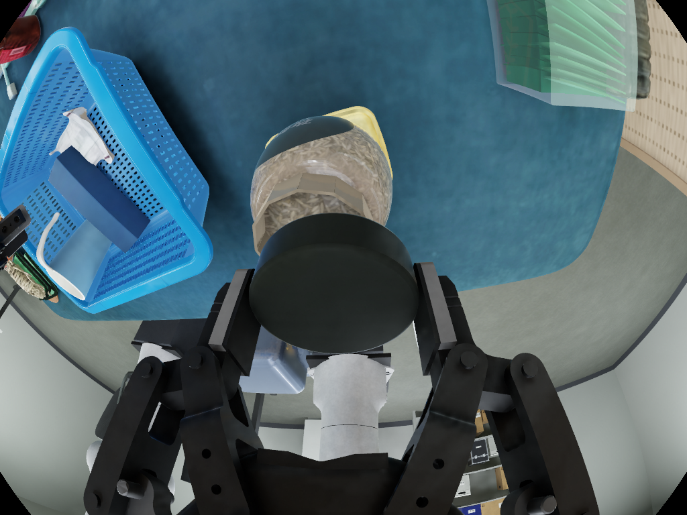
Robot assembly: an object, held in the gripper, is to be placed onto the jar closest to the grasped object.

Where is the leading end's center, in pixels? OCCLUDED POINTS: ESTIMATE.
(335, 275)
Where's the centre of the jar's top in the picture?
(312, 244)
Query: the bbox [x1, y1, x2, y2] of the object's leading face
[259, 211, 411, 319]
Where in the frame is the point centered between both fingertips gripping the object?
(334, 284)
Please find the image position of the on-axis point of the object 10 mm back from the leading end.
(334, 294)
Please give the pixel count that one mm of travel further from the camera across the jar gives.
1.7
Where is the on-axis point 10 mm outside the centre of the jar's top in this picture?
(309, 258)
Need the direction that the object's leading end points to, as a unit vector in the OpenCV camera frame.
[0.01, -0.67, 0.75]
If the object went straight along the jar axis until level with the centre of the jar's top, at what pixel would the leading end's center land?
(336, 249)
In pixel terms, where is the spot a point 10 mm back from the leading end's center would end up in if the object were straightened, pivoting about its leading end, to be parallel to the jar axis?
(333, 294)
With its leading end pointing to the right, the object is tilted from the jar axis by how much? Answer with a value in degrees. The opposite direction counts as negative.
-1
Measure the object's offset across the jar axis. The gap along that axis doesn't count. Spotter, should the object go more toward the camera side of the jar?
Yes
